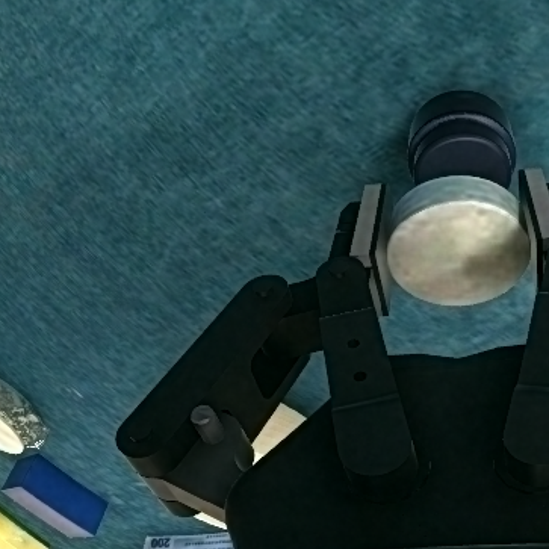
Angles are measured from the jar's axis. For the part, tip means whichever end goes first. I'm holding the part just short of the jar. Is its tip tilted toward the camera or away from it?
Toward the camera.

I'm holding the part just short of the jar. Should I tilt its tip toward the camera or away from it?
Away from the camera.

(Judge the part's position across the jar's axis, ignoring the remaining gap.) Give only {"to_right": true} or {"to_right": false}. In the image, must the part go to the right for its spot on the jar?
{"to_right": true}

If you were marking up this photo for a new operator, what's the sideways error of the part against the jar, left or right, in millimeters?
Left, 2.3 mm

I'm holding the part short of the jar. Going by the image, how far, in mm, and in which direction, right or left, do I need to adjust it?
2.3 mm, right

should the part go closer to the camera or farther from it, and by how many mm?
farther from the camera, 5.6 mm

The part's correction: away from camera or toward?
Away from the camera.
